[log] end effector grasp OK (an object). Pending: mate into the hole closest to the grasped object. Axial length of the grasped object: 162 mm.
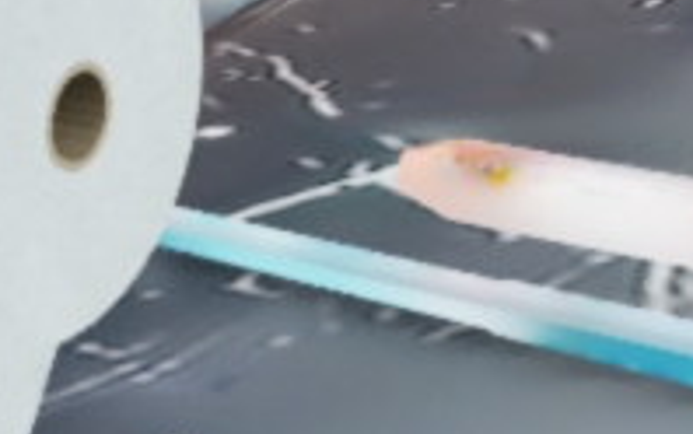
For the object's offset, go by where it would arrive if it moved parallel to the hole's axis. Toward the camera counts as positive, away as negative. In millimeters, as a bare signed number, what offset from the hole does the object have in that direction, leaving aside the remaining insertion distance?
-3.8
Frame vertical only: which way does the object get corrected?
Toward the bottom
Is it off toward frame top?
Yes
